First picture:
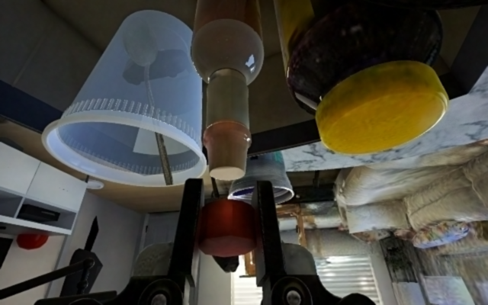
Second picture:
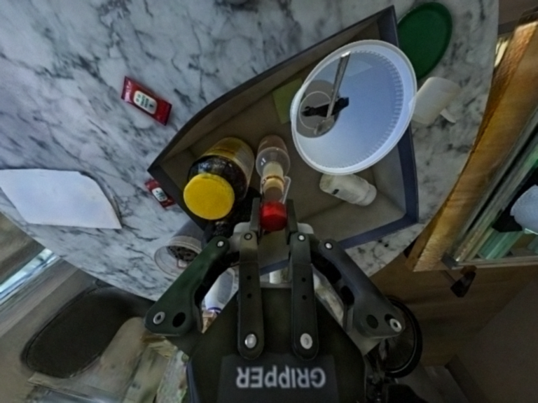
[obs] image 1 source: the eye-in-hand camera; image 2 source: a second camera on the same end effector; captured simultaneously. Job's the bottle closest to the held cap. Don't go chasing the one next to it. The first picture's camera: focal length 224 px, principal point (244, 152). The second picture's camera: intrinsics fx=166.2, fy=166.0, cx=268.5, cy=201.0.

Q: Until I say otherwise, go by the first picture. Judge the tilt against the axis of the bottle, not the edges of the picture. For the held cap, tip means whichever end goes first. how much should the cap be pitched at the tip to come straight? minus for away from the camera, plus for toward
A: +13°
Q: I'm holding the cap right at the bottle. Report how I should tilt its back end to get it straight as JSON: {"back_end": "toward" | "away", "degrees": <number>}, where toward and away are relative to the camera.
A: {"back_end": "away", "degrees": 13}
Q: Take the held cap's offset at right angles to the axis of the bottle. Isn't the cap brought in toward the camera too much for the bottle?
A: Yes
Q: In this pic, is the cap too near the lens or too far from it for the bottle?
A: Too near
